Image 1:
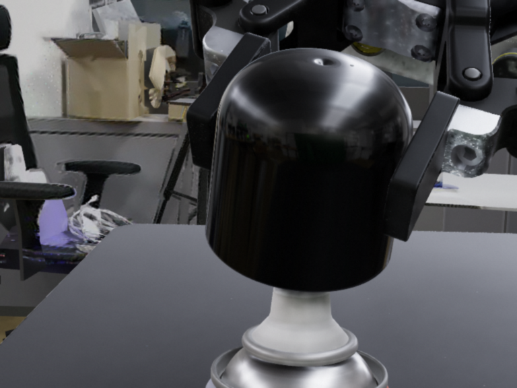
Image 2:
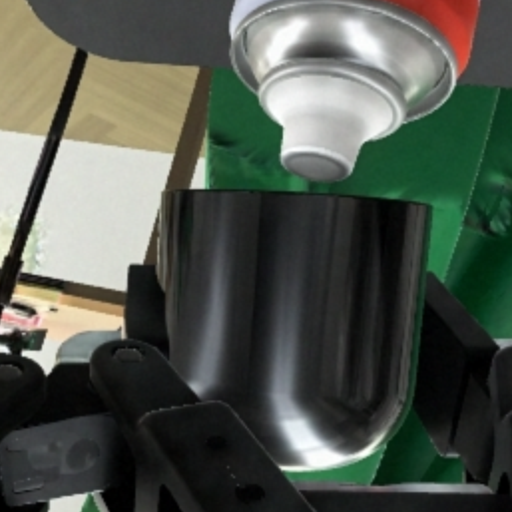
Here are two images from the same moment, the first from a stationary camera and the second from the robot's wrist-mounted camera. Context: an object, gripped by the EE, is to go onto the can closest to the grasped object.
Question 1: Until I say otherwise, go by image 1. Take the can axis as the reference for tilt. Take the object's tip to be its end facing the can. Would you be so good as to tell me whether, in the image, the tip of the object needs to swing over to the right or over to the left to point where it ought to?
It needs to swing 6° over to the right.

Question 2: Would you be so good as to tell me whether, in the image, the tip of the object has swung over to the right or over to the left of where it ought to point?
It has swung 6° over to the left.

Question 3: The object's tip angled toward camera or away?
away

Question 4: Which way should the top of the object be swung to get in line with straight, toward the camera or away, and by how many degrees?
Away from the camera, 21°

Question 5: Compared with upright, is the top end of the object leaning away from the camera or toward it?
toward

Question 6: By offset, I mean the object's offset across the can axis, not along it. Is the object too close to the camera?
No.

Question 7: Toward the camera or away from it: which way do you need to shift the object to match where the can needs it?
Toward

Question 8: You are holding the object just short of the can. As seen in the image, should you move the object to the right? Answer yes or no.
Yes

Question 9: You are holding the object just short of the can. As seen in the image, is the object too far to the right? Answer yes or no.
No
